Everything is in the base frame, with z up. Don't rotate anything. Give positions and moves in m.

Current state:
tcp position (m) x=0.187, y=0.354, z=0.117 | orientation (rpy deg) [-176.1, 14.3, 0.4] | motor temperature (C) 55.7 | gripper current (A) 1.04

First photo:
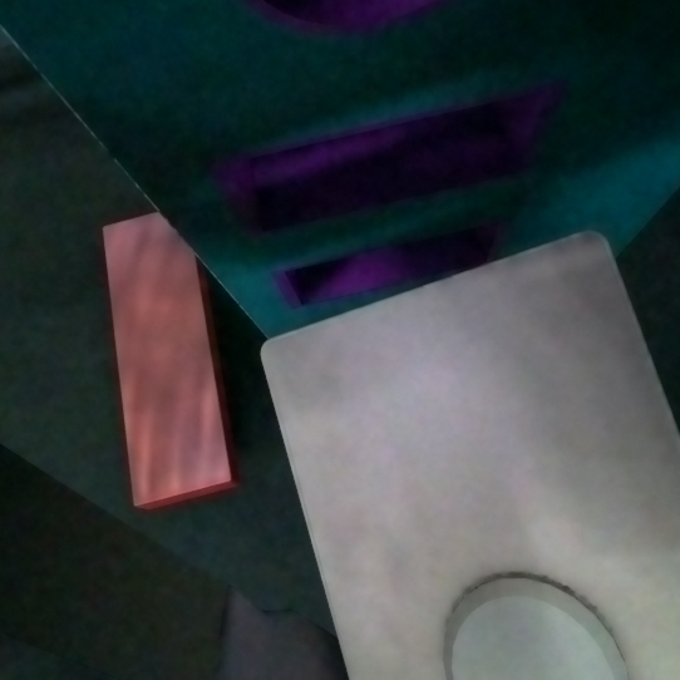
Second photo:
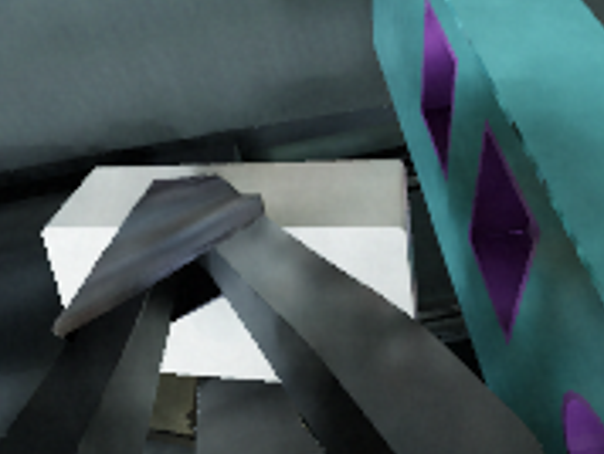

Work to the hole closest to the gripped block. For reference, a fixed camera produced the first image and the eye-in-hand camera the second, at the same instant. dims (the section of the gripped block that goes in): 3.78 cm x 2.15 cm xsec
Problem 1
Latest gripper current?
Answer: 1.04 A

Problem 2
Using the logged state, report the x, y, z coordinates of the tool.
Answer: x=0.187, y=0.354, z=0.117

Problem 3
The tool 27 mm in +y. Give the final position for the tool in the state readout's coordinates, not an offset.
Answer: x=0.187, y=0.381, z=0.117
